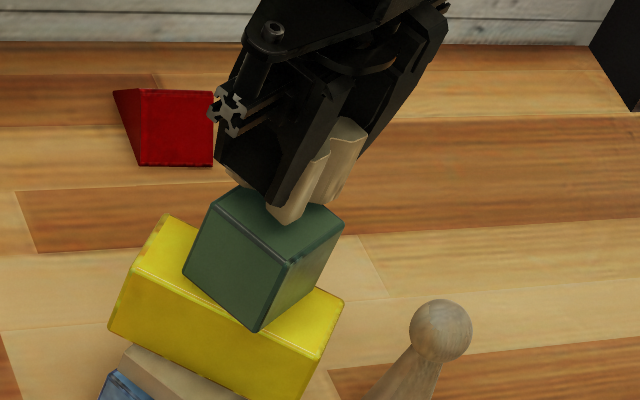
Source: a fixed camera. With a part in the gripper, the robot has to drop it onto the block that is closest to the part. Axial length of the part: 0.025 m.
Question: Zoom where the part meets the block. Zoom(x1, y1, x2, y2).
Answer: zoom(170, 130, 400, 360)
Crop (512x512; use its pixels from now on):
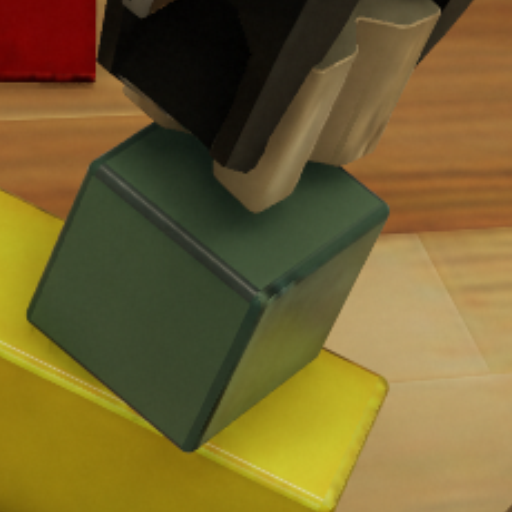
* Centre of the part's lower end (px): (249, 121)
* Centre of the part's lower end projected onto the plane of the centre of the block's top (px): (243, 134)
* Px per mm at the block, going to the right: 8.0
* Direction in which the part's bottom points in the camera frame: [-0.33, 0.70, 0.64]
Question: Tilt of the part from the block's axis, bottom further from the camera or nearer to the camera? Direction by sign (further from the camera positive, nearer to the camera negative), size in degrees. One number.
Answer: 0
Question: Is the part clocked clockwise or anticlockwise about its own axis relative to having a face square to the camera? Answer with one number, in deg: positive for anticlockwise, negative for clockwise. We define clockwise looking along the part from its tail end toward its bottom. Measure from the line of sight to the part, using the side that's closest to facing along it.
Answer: -28
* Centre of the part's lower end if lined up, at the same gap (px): (251, 169)
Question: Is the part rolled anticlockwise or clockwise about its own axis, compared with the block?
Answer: Clockwise
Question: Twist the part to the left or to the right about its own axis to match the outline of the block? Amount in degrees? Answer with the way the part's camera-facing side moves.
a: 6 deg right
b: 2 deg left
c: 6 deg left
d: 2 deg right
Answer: a
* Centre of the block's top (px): (244, 182)
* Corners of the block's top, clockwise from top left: (87, 159), (227, 69), (397, 205), (263, 303)
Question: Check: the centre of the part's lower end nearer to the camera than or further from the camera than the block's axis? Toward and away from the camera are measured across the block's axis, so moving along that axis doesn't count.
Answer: Further
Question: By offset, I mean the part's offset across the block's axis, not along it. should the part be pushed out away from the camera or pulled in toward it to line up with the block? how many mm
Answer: pulled in toward the camera, 8 mm
